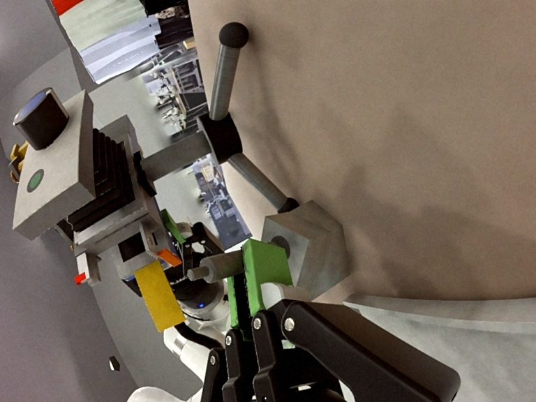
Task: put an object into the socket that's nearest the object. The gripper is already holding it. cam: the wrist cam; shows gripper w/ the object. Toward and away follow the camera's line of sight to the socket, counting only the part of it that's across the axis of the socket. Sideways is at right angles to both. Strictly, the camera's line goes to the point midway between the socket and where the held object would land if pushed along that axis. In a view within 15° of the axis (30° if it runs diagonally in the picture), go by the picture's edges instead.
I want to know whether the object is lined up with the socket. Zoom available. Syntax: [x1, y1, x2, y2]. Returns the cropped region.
[240, 180, 340, 280]
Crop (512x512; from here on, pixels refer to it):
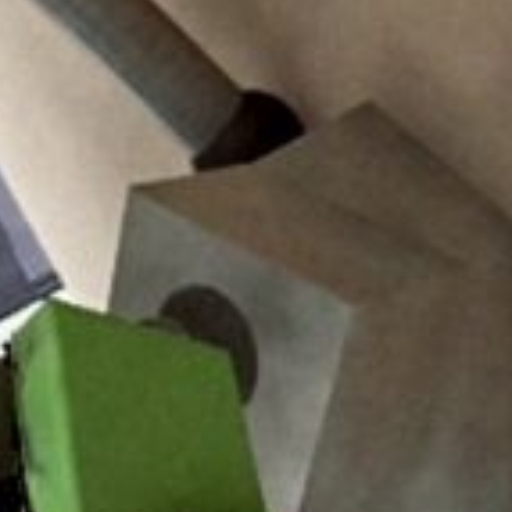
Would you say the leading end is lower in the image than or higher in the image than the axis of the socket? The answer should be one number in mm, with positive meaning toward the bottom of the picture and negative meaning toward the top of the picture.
0.0
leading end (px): x=209, y=351
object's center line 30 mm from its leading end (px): x=50, y=401
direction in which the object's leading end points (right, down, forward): [0.60, -0.02, 0.80]
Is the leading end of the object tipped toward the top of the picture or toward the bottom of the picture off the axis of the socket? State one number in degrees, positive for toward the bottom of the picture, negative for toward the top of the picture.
0.2
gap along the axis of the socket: 1.8 mm
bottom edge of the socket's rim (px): x=226, y=419
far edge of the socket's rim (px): x=159, y=367
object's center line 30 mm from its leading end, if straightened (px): x=22, y=410
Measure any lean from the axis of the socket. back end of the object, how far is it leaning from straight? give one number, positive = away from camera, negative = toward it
-9.2°
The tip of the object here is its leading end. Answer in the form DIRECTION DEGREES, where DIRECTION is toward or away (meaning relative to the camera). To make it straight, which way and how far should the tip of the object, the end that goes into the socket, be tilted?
toward 9.2
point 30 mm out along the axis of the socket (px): x=20, y=411
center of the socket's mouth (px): x=204, y=353
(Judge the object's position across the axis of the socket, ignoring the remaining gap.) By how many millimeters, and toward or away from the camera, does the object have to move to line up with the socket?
2.8 mm away from the camera.
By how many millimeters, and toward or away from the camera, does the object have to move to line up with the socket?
2.8 mm away from the camera.
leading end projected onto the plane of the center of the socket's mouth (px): x=219, y=347
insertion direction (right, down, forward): [0.71, -0.08, 0.70]
